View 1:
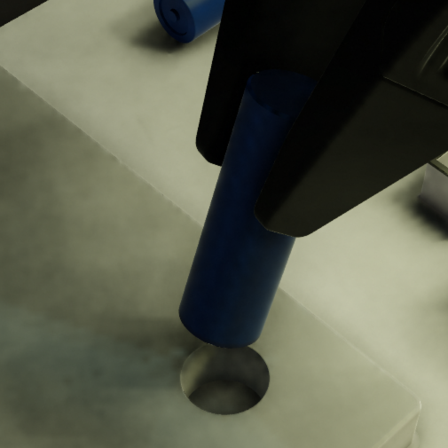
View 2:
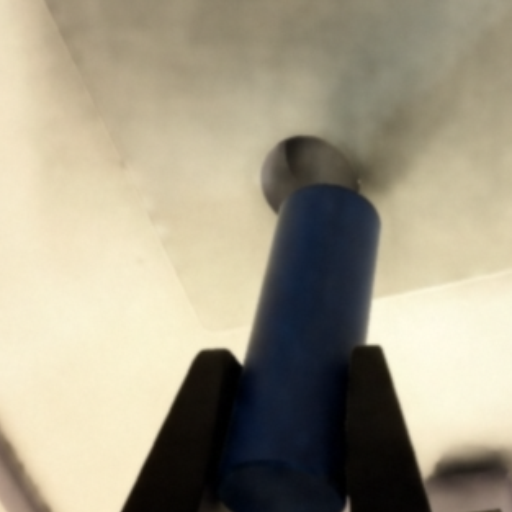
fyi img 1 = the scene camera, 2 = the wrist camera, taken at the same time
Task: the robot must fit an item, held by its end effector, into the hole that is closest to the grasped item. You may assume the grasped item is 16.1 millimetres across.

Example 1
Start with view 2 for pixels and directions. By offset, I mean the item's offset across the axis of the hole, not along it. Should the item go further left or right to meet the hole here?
left
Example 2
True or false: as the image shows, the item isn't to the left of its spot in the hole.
True
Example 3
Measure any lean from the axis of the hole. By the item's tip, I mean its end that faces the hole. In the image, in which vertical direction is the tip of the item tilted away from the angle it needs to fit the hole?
Up
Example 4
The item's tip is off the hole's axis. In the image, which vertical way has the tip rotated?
Up
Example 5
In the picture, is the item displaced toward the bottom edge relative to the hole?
Yes
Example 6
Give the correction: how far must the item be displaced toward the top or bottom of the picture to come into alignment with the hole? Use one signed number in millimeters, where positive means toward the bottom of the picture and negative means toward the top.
-1.6 mm
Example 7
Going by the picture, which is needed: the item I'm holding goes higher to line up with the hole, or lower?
higher
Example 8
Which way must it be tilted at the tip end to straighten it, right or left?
right
